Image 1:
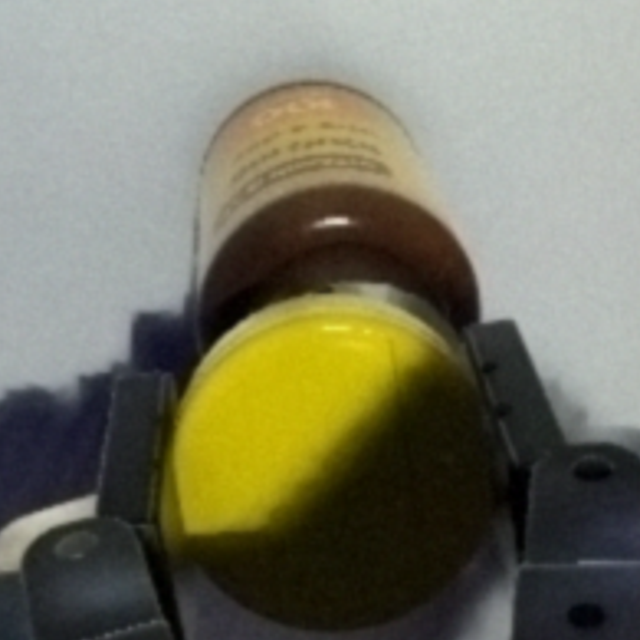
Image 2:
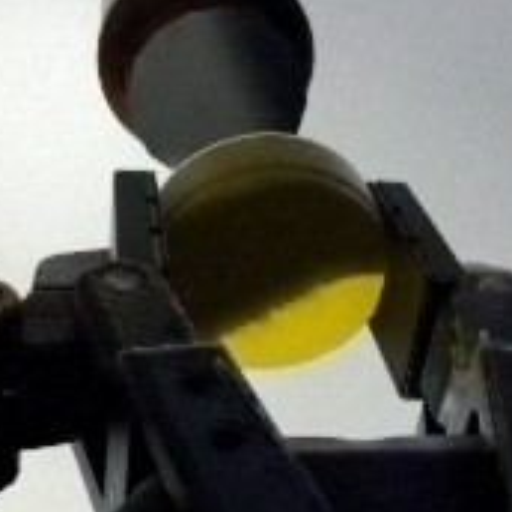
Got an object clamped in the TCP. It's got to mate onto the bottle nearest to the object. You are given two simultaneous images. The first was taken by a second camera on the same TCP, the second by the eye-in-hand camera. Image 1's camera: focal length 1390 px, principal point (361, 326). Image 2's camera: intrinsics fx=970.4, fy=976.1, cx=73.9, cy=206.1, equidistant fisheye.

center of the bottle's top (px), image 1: (354, 392)
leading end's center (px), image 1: (331, 444)
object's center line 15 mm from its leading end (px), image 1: (335, 481)
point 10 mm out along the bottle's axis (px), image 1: (360, 421)
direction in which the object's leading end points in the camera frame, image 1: [-0.05, -0.21, 0.98]
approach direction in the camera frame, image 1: [-0.10, -0.40, 0.91]
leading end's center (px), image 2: (260, 231)
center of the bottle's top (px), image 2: (218, 98)
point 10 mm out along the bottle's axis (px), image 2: (223, 114)
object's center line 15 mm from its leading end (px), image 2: (271, 289)
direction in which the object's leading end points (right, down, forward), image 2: [0.03, -0.60, 0.80]
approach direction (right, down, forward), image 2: [0.04, -0.42, 0.91]
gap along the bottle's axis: 36.5 mm
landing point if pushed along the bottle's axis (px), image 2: (237, 152)
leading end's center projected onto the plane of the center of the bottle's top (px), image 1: (313, 331)

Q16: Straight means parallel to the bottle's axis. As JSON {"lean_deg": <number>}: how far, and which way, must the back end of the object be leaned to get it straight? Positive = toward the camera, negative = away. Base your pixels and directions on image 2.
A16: {"lean_deg": 11.1}

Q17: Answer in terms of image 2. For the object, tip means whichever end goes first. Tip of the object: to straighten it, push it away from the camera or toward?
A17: Away

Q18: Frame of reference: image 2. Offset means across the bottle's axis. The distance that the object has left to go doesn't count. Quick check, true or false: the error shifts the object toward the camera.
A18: False

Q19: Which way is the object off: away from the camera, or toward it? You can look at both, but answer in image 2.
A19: away

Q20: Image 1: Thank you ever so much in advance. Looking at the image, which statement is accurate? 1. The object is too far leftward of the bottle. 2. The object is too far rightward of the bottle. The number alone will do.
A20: 1

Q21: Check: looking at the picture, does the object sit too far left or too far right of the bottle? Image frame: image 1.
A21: Too far left
